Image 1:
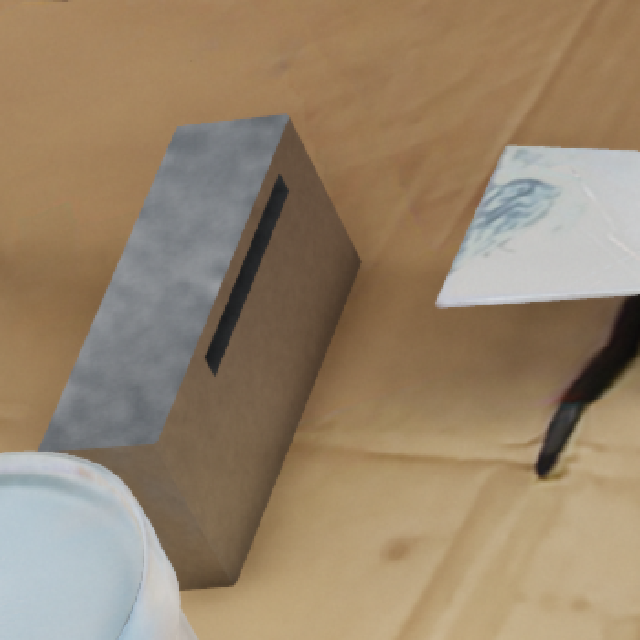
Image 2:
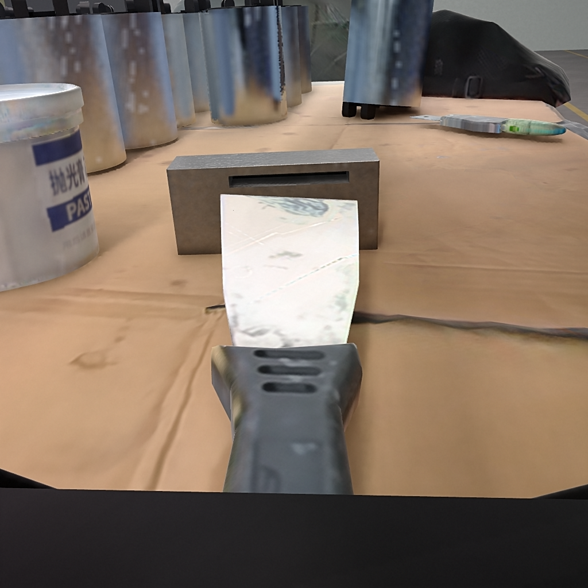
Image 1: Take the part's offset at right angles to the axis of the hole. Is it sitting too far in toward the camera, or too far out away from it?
Too far in toward the camera

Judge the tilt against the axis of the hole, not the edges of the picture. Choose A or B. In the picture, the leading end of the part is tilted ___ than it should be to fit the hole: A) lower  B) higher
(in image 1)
B

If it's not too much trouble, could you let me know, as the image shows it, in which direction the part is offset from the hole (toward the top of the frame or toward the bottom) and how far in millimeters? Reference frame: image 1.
Toward the top of the frame, 5.4 mm

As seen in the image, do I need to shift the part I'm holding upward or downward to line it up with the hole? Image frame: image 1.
downward

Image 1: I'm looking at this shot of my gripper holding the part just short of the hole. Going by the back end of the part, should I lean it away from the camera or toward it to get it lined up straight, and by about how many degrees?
Toward the camera, 4°

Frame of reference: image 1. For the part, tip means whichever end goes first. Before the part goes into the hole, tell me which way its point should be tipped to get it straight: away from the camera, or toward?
Away

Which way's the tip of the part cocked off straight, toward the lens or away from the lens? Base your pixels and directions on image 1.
Toward

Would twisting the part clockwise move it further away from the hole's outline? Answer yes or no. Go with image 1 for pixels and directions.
Yes
